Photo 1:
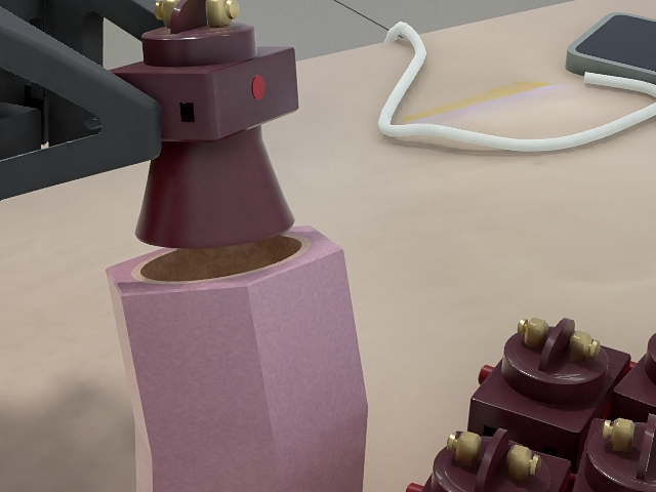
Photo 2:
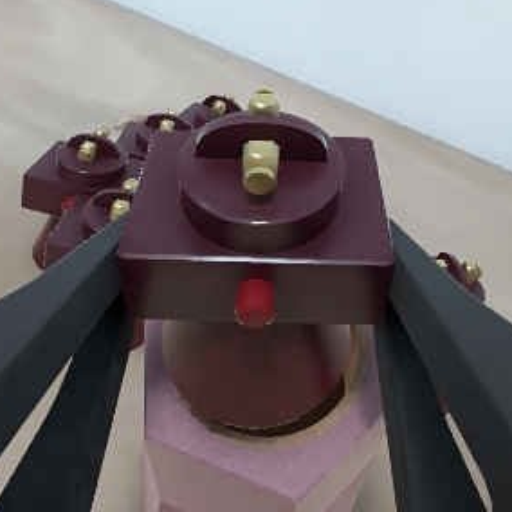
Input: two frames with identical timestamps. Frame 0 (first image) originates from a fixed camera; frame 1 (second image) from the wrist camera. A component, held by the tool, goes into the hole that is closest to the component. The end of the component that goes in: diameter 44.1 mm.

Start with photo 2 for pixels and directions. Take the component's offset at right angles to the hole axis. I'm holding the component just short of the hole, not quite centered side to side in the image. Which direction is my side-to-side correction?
Rightward.
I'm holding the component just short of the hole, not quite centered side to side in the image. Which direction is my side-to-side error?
Leftward.
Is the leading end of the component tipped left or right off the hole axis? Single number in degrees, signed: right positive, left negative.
1
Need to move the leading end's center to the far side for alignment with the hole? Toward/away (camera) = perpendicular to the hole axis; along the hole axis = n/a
yes
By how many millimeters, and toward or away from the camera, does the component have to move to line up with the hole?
2.3 mm away from the camera.
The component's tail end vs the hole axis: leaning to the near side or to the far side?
far side
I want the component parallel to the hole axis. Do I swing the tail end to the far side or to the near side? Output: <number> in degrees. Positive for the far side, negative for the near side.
-5
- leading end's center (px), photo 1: [215, 228]
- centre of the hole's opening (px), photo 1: [221, 257]
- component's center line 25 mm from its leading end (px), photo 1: [207, 138]
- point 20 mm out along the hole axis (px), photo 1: [208, 186]
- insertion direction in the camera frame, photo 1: [0.15, 0.96, 0.23]
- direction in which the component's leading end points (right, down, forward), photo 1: [0.07, 0.97, 0.25]
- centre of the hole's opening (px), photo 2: [268, 336]
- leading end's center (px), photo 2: [257, 329]
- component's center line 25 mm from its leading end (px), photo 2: [258, 262]
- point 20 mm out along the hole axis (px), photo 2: [272, 293]
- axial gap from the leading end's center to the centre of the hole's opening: 7.6 mm
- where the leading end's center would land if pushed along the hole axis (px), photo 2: [256, 344]
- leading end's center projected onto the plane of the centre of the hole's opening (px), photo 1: [219, 254]
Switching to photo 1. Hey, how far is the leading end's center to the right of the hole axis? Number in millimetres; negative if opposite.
-0.2
